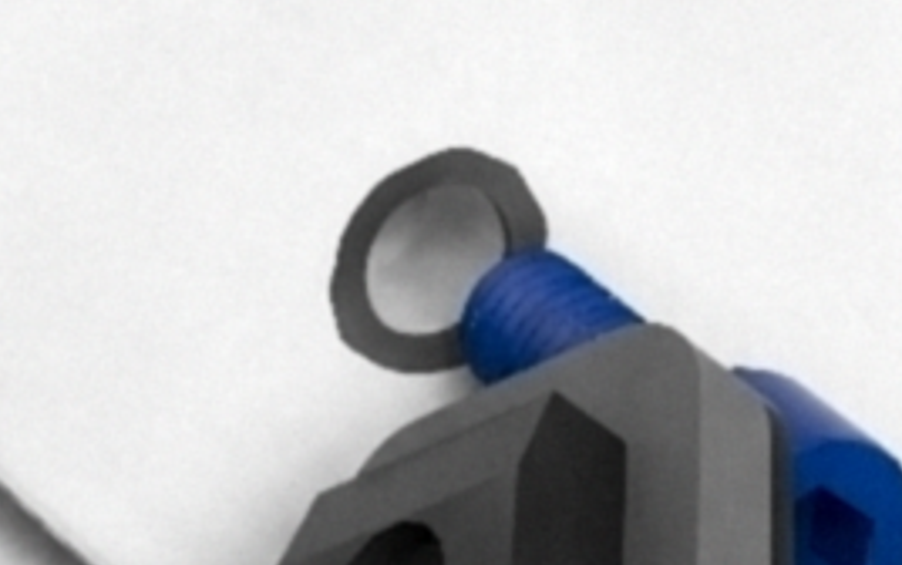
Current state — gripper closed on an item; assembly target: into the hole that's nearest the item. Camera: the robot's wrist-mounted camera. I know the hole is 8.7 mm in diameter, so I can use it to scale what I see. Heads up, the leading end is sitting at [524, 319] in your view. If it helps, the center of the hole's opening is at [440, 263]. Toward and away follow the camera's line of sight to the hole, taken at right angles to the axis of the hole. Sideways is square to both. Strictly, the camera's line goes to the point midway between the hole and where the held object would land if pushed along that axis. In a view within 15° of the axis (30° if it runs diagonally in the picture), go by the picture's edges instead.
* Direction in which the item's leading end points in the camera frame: [-0.41, -0.33, 0.85]
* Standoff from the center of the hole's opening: 0.11 cm
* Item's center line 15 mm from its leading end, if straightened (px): [673, 425]
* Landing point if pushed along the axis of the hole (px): [514, 311]
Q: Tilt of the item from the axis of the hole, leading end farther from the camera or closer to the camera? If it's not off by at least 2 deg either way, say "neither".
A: neither
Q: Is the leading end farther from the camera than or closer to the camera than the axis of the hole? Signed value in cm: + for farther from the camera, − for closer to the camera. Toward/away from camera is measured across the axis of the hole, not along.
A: 0.59
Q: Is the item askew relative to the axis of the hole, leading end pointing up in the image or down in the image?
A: Up
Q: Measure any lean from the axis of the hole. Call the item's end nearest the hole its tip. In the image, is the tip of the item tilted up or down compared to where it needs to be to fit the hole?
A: up
